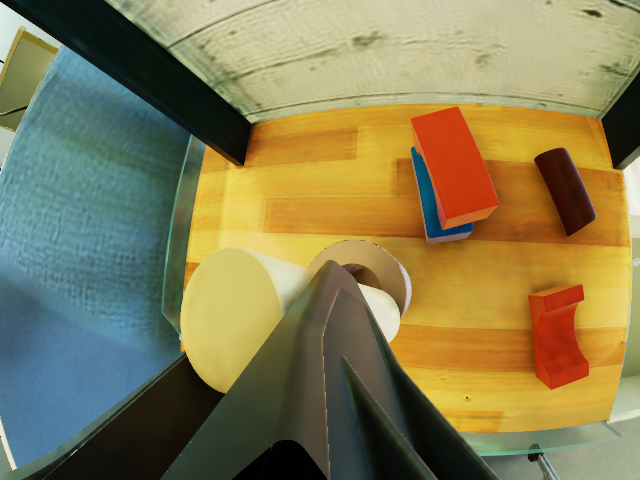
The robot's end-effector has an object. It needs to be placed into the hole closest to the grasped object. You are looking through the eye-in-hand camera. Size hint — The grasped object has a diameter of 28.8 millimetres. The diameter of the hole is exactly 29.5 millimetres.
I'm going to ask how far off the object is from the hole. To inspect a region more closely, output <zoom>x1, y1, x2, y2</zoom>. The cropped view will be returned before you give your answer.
<zoom>170, 180, 470, 480</zoom>
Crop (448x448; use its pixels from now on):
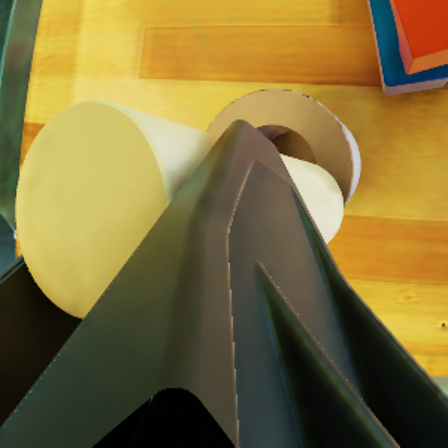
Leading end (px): [298, 208]
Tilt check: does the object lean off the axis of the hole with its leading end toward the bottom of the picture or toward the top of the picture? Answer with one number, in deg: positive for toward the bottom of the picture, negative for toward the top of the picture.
6
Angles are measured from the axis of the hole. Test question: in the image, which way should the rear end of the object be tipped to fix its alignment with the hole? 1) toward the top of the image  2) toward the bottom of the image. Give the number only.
2
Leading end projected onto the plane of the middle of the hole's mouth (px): [301, 206]
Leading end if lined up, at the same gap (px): [267, 170]
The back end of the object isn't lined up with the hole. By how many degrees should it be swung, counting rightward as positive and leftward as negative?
+8°
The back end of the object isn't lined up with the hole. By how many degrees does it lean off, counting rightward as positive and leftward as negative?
-8°
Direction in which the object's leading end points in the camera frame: [0.46, 0.24, 0.85]
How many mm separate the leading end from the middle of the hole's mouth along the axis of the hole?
Unclear from nearly end-on: roughly 0 to 11 mm. A side view would help.
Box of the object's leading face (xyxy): [255, 162, 344, 254]
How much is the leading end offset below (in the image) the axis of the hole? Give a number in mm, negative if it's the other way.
11.8
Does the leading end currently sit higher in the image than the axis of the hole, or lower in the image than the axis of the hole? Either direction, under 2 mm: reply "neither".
Lower
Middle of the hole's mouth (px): [271, 169]
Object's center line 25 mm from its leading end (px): [268, 209]
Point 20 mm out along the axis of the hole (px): [254, 171]
